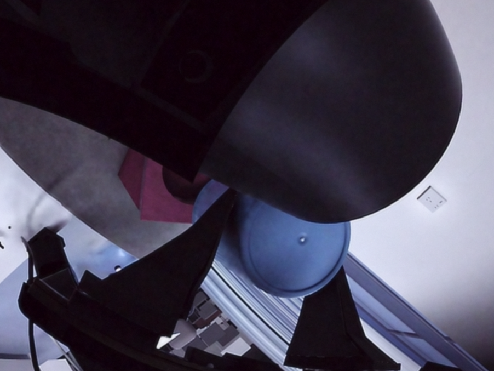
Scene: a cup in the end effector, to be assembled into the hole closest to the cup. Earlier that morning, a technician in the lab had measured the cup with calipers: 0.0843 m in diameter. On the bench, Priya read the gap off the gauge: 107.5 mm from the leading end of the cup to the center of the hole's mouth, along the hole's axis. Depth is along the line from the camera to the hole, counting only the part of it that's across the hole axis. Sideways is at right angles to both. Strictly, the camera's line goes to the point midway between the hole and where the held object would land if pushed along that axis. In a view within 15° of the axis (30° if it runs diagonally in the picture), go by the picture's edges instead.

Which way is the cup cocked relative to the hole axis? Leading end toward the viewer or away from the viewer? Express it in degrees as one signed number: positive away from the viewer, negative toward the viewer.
16

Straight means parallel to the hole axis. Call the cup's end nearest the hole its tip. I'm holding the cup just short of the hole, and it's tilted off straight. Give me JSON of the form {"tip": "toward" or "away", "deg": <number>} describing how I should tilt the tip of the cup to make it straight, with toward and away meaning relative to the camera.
{"tip": "toward", "deg": 16}

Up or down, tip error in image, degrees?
Down 5°

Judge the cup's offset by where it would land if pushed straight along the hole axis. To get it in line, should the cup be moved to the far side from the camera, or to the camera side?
To the camera side, 22.0 mm.

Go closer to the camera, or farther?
Closer.

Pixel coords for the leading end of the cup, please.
[241, 218]

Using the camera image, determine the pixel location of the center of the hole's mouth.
[196, 171]

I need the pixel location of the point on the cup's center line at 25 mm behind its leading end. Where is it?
[249, 221]

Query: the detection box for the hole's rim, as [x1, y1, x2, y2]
[162, 136, 227, 204]

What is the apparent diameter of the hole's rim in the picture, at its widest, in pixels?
69 px

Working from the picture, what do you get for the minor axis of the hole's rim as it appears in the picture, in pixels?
65 px

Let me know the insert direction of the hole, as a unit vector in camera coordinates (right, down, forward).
[-0.48, -0.07, 0.88]

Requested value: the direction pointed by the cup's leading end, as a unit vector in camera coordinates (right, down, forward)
[-0.27, 0.14, 0.95]

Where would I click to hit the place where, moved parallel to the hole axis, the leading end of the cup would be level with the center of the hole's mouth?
[202, 195]

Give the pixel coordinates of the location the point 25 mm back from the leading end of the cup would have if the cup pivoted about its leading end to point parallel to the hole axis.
[255, 227]
